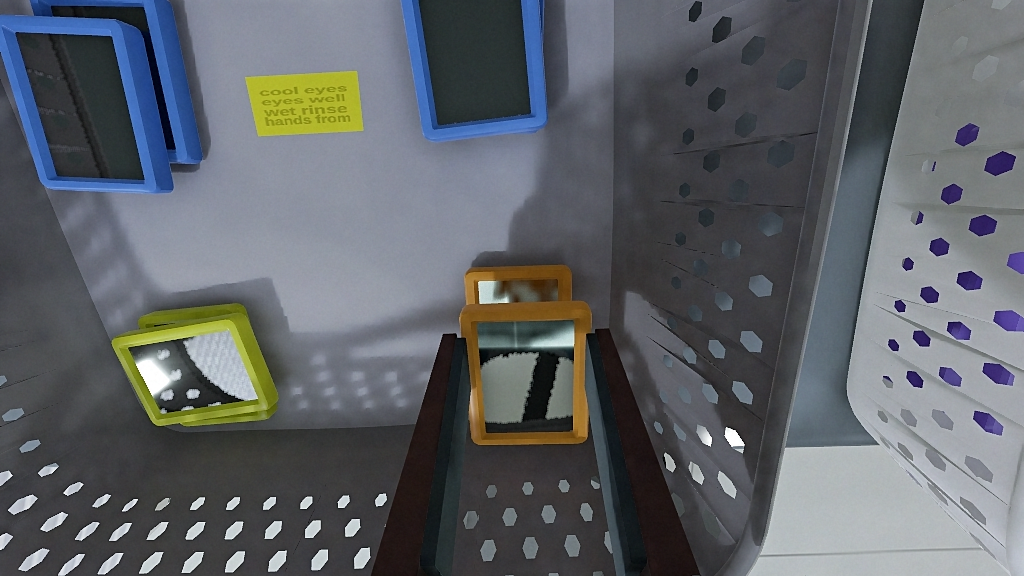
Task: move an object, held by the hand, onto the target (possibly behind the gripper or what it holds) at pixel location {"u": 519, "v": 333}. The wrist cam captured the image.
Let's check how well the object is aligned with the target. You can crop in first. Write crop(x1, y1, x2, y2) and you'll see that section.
crop(430, 180, 690, 440)
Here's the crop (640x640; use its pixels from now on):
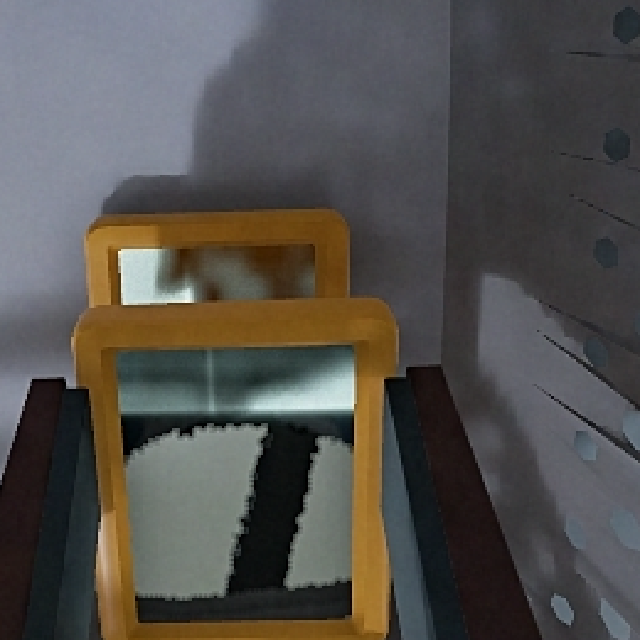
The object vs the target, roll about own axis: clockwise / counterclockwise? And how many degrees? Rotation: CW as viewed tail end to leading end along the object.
0°
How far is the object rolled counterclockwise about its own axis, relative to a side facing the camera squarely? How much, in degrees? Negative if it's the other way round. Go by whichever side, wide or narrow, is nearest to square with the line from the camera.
1
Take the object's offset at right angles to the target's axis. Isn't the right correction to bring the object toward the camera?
Yes
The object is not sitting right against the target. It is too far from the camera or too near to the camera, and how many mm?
Too far from the camera, by 5 mm.
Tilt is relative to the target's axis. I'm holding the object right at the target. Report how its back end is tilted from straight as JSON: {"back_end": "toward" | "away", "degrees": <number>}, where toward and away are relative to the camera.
{"back_end": "away", "degrees": 4}
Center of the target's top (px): (221, 378)
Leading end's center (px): (239, 469)
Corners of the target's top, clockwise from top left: (81, 225), (351, 216), (348, 518), (104, 524)
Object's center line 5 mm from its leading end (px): (239, 490)
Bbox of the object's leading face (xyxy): [77, 293, 391, 621]
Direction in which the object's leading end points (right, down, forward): [0.03, -0.34, 0.94]
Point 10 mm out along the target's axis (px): (221, 405)
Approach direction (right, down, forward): [0.01, -0.28, 0.96]
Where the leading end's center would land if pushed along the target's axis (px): (235, 407)
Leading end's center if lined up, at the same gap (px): (222, 437)
